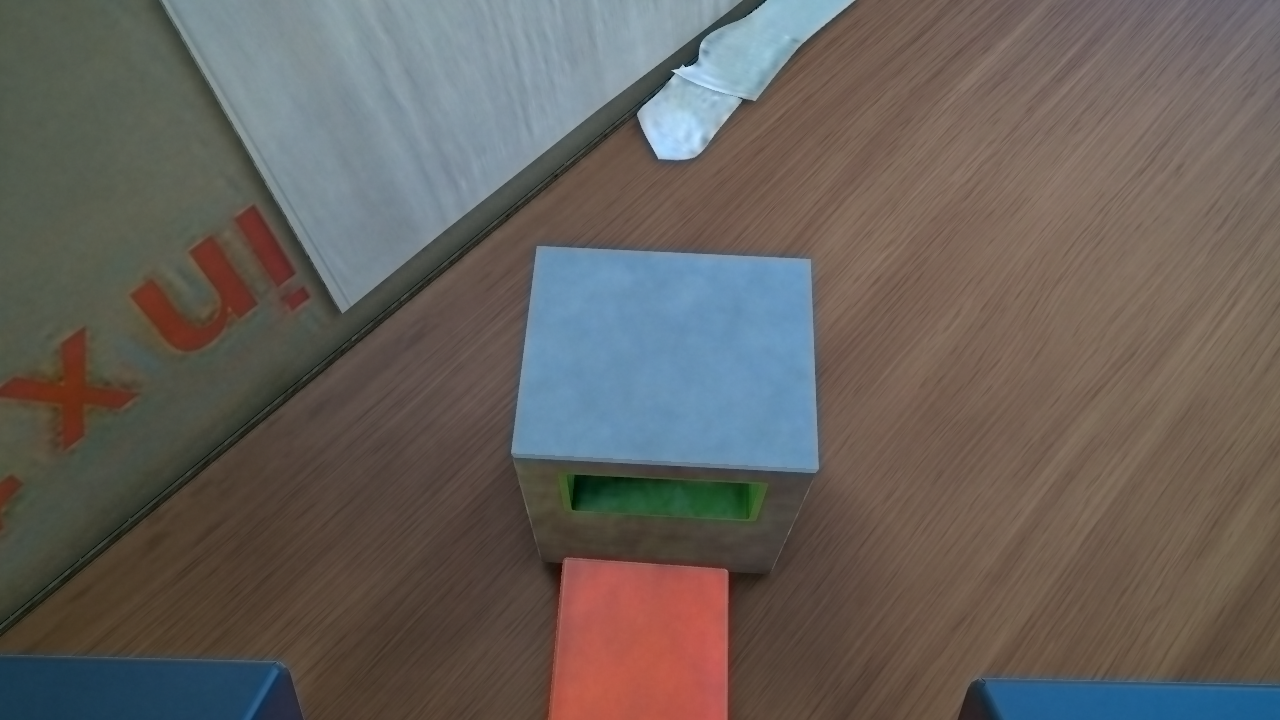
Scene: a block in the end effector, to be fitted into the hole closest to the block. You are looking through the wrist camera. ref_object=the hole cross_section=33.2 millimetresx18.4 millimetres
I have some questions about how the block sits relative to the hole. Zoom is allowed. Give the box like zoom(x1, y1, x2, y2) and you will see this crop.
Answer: zoom(500, 290, 920, 710)
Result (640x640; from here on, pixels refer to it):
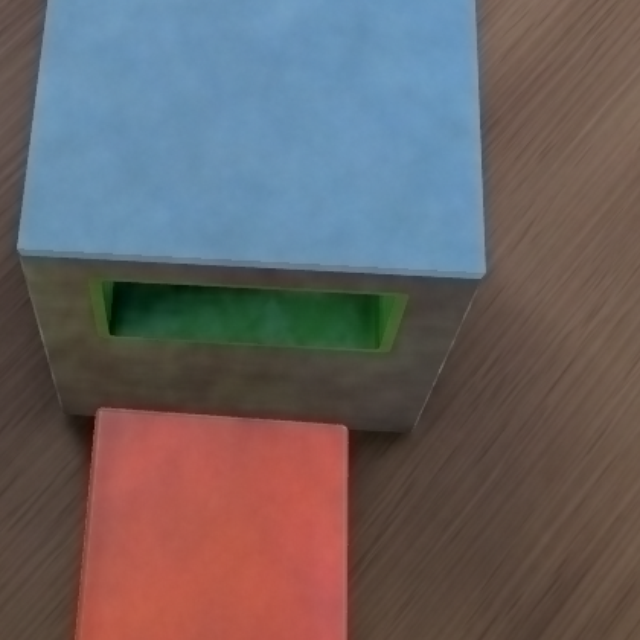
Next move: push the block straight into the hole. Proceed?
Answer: Not yet. Turn the block 4 deg counterclockwise, as seen from its back end. Move the block 3 mm right and 3 mm closer to the camera. Then push it straight in.
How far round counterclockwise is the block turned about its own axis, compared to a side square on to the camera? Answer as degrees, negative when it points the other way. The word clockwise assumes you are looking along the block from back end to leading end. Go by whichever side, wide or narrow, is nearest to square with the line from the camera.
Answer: -4
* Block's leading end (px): [218, 432]
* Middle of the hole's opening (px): [245, 316]
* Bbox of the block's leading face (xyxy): [95, 405, 349, 457]
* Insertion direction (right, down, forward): [0.05, -0.88, 0.47]
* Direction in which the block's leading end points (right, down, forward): [0.05, -0.87, 0.49]
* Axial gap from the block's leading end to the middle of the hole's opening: 13 mm
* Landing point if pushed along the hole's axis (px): [223, 324]
